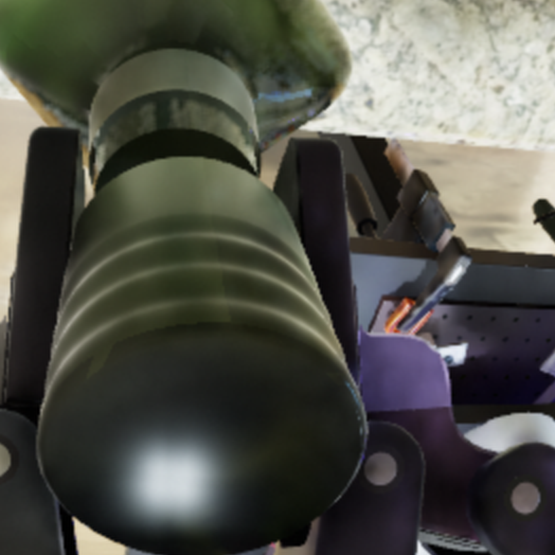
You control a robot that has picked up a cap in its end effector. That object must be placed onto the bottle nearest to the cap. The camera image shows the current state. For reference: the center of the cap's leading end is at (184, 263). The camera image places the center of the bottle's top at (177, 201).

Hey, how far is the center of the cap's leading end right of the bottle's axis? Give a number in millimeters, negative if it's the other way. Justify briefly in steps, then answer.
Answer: Leading end at (184, 263), bottle at (177, 201)
Gap along the axis ≈ 23.6 mm
Pushed straight on, it lands at (178, 170)
Its miss has a component of 2.8 px right
Scale that way ≈ 6.26 px/mm
Offset = 2.8 / 6.26 = 0.4 mm
So: 0.4

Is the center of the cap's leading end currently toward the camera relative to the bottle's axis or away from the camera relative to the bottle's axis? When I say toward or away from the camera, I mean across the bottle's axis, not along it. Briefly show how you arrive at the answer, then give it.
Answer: Leading end at (184, 263), bottle at (177, 201)
Gap along the axis ≈ 23.6 mm
Pushed straight on, it lands at (178, 170)
Its miss has a component of 31.1 px toward the camera
Scale that way ≈ 5.24 px/mm
Offset = 31.1 / 5.24 = 5.9 mm
So: toward

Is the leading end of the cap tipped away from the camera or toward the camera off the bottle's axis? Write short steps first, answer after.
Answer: If it were straight, the cap would be seen about 38° from end-on
It's seen about 30° from end-on
Its tail end leans 38 - 30 = 8° toward the camera, so its leading end points away from the camera
So: away
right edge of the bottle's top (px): (262, 195)
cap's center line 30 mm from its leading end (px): (198, 408)
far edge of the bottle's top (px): (182, 267)
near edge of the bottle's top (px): (172, 127)
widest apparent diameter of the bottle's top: 169 px
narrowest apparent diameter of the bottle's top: 139 px
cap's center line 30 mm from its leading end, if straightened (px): (198, 439)
